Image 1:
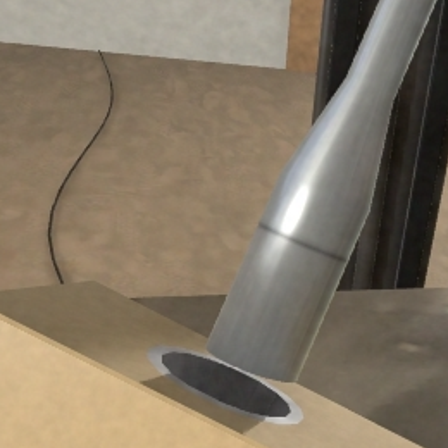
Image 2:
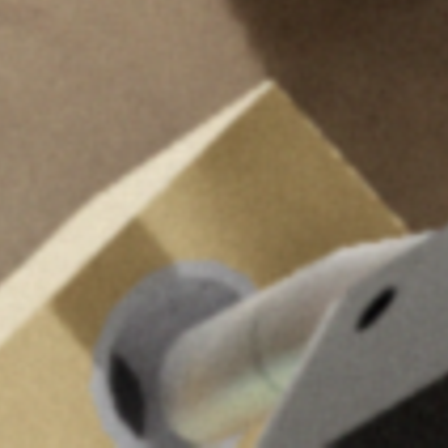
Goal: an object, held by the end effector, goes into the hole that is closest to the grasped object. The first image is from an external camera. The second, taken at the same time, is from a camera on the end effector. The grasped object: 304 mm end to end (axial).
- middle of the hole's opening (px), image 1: (228, 384)
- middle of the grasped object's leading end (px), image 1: (251, 365)
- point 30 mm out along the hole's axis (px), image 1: (317, 212)
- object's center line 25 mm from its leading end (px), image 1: (309, 219)
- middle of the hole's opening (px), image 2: (187, 362)
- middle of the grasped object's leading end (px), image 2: (210, 382)
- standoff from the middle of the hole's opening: 3.4 mm
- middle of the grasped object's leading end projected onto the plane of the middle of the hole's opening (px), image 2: (198, 389)
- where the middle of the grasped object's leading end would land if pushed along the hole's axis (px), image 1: (241, 384)
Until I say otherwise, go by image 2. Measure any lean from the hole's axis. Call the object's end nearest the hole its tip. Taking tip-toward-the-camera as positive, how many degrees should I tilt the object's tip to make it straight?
-7 degrees
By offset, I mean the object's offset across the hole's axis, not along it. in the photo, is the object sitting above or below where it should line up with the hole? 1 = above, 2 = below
2
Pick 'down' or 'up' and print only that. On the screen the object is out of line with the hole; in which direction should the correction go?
up
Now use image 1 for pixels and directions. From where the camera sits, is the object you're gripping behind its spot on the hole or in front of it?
Behind
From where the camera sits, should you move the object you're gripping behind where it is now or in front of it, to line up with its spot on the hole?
In front
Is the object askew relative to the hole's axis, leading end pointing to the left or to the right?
right
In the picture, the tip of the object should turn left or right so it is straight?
left
